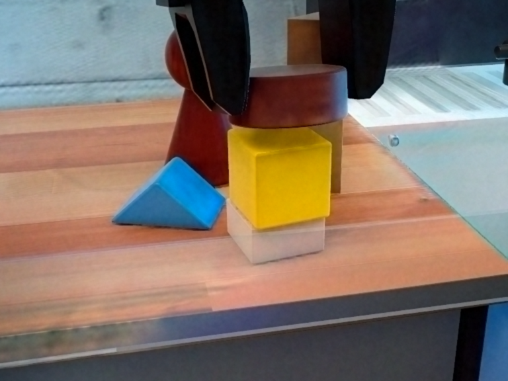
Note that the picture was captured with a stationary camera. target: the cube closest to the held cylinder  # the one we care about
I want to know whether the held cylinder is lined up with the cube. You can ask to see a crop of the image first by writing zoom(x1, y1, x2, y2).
zoom(140, 10, 380, 250)
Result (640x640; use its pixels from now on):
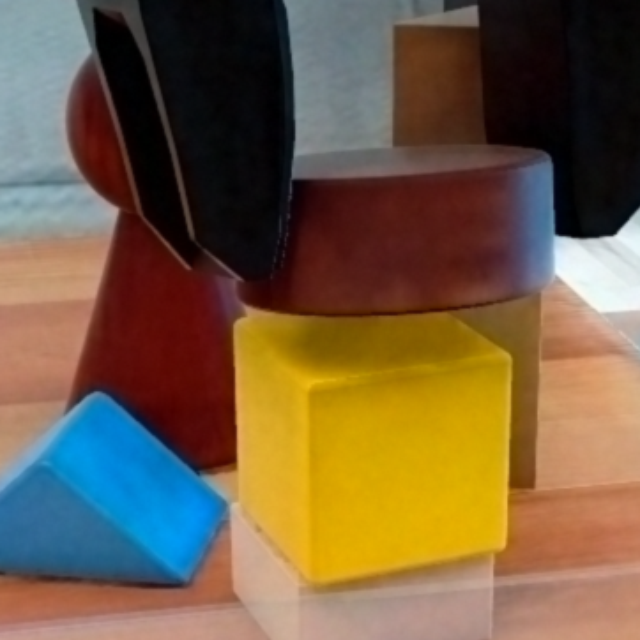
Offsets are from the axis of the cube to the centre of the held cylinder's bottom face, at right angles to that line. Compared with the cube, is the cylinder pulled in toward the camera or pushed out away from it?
Pulled in
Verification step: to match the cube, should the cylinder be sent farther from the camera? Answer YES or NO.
YES
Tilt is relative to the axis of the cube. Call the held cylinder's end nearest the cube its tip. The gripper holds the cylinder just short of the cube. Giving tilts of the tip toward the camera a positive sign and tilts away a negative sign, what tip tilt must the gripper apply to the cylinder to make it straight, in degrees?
-9°
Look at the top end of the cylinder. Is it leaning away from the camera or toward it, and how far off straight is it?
Away from the camera, 9 degrees
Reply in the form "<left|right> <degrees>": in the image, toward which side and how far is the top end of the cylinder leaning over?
left 3
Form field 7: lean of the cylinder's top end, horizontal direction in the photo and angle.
Left, 3°
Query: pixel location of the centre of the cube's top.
(368, 334)
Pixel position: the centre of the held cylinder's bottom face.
(394, 290)
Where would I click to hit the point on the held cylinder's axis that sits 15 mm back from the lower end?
(388, 172)
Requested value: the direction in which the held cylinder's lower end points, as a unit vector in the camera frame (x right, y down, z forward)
[0.06, 0.97, 0.25]
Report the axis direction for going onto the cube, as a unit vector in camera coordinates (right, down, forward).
[0.01, 0.92, 0.40]
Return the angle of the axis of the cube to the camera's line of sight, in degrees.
71°
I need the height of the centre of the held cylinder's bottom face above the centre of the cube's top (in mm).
7.0 mm
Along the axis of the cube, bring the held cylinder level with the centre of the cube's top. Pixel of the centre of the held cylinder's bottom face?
(394, 342)
